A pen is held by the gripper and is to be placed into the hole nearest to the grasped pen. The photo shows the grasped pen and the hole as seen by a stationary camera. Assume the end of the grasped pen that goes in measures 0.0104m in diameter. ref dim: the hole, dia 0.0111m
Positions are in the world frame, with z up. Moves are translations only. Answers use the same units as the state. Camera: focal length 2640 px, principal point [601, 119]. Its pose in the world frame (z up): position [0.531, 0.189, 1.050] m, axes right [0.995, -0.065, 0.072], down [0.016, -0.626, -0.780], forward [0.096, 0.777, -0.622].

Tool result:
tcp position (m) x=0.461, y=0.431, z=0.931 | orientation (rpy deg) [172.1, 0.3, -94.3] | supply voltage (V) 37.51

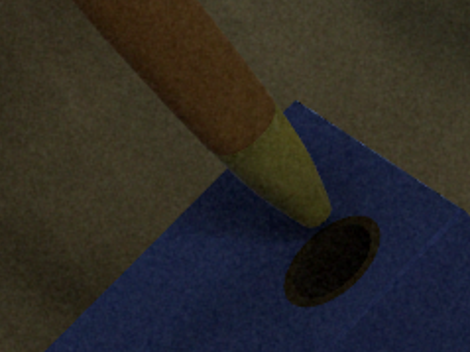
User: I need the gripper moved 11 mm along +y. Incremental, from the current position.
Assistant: x=0.000, y=0.011, z=0.000

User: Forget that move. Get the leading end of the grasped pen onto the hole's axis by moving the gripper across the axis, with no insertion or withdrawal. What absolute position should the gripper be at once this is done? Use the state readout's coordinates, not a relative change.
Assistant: x=0.461, y=0.425, z=0.931
